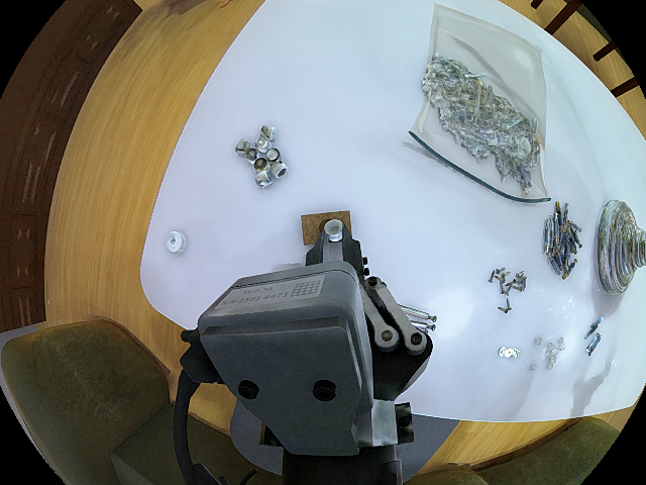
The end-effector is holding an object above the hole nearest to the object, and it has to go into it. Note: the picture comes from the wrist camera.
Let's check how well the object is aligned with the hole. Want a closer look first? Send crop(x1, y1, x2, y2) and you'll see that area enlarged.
crop(290, 180, 400, 290)
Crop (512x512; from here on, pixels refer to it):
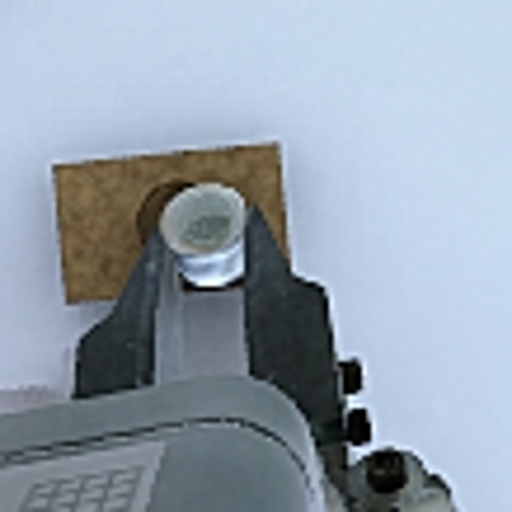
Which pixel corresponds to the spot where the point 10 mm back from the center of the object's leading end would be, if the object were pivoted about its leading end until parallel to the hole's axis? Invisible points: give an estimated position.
(215, 254)
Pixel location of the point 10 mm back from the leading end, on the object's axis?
(205, 223)
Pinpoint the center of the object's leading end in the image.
(217, 255)
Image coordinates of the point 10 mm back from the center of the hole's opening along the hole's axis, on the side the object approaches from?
(175, 220)
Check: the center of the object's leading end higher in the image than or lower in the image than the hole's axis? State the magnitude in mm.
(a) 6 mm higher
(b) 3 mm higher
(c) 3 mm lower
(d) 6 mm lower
d
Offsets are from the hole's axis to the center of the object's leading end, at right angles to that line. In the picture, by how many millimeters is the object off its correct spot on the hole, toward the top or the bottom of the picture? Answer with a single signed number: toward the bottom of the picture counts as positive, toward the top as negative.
+6 mm
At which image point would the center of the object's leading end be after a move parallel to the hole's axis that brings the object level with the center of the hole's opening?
(218, 256)
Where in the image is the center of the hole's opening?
(179, 222)
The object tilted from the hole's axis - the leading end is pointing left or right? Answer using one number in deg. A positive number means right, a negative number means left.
11
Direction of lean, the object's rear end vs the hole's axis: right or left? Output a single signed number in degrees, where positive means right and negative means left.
-11
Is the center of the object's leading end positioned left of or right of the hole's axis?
right
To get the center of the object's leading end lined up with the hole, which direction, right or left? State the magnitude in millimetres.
left, 7 mm
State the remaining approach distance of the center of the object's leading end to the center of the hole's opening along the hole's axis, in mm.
Can't tell exactly from nearly end-on: roughly 7 to 29 mm. A look from the side would help.
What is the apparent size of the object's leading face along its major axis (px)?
81 px
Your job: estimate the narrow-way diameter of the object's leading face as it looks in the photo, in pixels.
66 px
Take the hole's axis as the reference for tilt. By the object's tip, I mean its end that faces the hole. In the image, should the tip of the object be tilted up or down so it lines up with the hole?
up
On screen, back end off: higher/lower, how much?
Higher, 32°
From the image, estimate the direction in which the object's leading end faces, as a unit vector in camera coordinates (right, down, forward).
[0.25, 0.52, 0.82]
